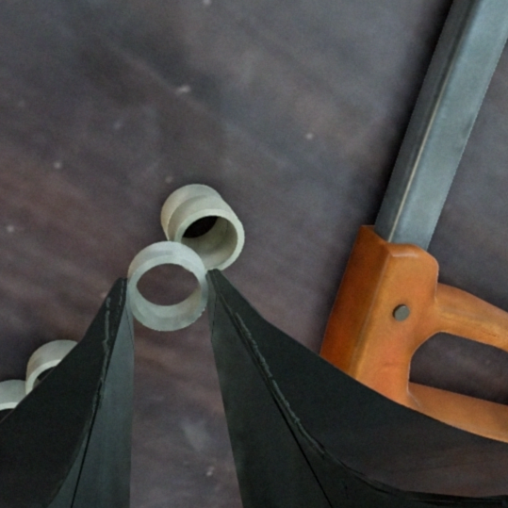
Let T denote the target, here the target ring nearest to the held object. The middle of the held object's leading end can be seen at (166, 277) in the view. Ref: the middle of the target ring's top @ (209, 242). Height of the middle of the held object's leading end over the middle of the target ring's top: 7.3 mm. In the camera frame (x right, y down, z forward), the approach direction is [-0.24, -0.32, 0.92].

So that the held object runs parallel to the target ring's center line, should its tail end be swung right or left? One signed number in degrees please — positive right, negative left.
5
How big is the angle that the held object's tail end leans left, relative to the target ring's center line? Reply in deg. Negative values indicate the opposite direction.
5
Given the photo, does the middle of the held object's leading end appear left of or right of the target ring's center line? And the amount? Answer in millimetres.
Left, 15 mm
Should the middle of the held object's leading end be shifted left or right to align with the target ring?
Right
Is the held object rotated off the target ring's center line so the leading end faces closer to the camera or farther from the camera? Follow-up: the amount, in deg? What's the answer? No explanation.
Farther, 8 degrees
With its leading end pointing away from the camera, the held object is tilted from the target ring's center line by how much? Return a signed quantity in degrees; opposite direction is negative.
8
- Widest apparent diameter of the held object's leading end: 78 px
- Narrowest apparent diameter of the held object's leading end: 71 px
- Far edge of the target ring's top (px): (221, 271)
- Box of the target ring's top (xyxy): [173, 208, 244, 274]
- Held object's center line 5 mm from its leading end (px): (167, 286)
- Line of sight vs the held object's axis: 26 degrees
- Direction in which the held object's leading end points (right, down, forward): [-0.10, -0.23, 0.97]
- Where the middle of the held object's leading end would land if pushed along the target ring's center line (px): (162, 263)
